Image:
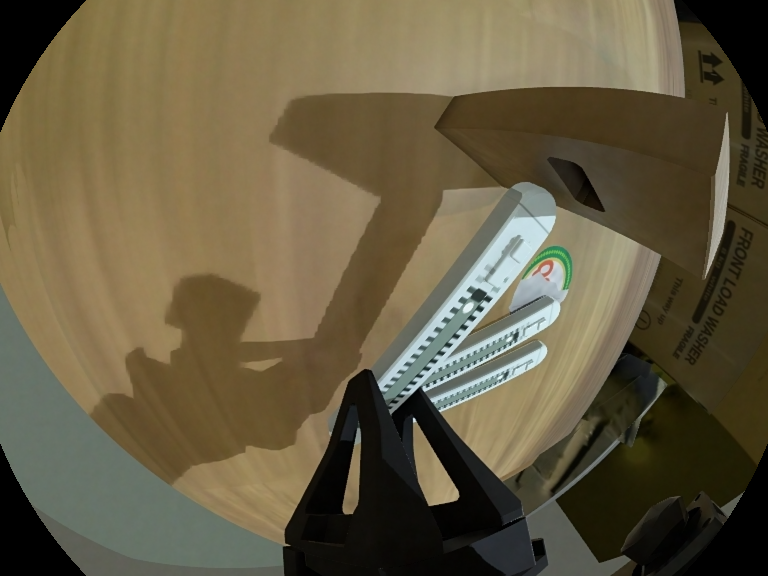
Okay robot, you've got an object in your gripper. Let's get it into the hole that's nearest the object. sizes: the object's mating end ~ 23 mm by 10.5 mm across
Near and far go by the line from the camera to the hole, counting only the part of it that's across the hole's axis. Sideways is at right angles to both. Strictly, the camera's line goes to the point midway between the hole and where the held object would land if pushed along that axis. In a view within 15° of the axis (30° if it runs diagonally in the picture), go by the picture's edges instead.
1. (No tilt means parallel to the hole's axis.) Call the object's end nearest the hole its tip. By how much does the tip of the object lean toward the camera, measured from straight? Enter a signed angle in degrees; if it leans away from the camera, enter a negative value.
4°
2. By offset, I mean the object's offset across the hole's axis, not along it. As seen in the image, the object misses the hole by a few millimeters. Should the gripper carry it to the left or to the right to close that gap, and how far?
To the right, 9.0 mm
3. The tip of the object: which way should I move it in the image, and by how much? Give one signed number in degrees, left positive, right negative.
5°
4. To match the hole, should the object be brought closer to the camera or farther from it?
Closer
